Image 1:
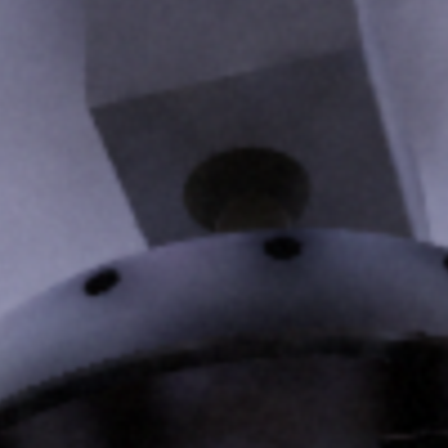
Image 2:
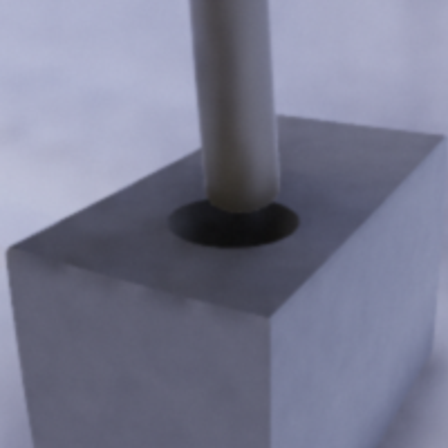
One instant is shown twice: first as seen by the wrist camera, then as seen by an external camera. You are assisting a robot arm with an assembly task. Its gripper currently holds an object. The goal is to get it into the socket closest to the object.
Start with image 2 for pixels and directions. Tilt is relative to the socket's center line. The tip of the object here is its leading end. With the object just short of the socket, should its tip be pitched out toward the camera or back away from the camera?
Out toward the camera
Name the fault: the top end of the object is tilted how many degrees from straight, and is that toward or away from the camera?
5 degrees toward the camera
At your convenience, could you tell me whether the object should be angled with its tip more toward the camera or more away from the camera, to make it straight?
Toward
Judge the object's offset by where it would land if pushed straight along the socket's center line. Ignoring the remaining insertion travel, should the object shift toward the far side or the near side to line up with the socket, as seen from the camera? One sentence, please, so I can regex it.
It should shift toward the near side.
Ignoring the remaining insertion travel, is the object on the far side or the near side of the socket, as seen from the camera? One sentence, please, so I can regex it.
It is on the far side.
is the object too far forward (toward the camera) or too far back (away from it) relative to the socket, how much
too far back, 1.8 mm
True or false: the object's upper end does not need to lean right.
false
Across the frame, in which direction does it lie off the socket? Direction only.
right
